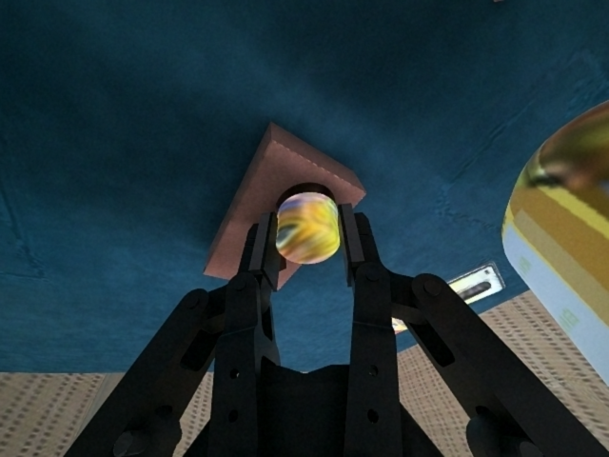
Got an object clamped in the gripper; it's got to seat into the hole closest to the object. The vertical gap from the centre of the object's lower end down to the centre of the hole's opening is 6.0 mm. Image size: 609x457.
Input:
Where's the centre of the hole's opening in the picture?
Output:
(305, 209)
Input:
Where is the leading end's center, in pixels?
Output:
(307, 215)
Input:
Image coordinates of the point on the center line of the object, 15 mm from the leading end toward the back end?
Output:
(308, 235)
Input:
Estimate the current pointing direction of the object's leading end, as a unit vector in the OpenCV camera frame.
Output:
[-0.01, -0.75, 0.67]
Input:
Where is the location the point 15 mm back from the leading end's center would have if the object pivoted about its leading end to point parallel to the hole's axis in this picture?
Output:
(311, 233)
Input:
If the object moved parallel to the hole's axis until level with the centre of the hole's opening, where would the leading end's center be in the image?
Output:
(306, 209)
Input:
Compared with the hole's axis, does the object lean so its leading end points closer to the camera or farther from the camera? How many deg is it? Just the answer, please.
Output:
4° closer
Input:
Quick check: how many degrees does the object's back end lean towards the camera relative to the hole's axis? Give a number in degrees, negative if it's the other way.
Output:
-4
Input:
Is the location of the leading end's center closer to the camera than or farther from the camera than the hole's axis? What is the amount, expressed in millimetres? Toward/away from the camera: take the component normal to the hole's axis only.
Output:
0.2 mm farther
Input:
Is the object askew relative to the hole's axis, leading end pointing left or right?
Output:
Right
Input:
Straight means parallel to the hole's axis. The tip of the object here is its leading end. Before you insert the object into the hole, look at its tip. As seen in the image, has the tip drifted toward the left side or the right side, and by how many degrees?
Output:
The right side, 8 degrees
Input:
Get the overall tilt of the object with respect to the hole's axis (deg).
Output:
9
